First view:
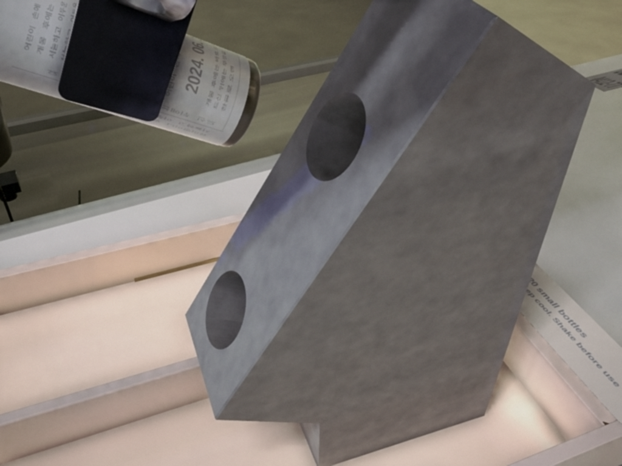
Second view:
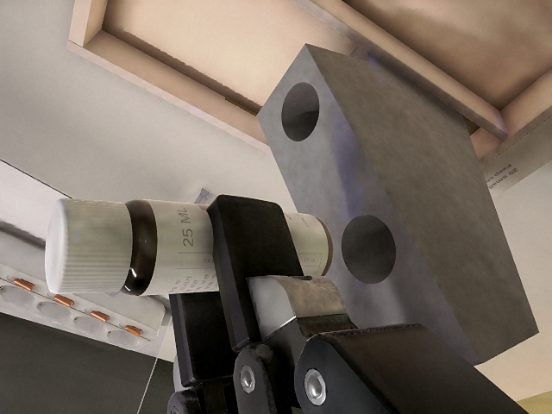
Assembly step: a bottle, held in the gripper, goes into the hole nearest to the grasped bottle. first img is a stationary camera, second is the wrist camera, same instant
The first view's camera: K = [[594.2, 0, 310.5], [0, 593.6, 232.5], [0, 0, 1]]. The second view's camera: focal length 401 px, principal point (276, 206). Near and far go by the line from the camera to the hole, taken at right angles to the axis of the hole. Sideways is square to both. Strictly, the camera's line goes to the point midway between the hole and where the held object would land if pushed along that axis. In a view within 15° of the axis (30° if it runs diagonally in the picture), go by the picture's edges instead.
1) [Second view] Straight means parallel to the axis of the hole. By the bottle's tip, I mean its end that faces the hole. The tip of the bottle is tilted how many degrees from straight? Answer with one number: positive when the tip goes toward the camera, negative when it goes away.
-2°
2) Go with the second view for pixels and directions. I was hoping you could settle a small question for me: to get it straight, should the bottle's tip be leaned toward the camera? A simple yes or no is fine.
Yes
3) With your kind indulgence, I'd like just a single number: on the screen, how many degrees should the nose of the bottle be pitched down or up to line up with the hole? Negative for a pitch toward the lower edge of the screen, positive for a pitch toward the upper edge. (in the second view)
+6°
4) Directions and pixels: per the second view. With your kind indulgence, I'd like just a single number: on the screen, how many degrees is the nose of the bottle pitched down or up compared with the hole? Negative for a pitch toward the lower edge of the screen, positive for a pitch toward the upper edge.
-6°
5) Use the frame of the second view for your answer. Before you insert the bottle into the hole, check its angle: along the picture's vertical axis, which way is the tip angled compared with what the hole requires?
Down
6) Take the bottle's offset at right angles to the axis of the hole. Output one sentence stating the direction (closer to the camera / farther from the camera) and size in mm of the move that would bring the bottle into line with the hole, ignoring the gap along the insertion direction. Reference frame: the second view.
Move it 0.8 mm farther from the camera.
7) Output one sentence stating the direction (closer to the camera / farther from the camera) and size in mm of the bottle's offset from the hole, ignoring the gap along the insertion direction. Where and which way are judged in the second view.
The bottle is 0.8 mm closer to the camera.
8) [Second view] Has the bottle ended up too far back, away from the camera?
No
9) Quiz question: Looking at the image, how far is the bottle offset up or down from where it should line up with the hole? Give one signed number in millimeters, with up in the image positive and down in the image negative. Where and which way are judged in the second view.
+2.5 mm
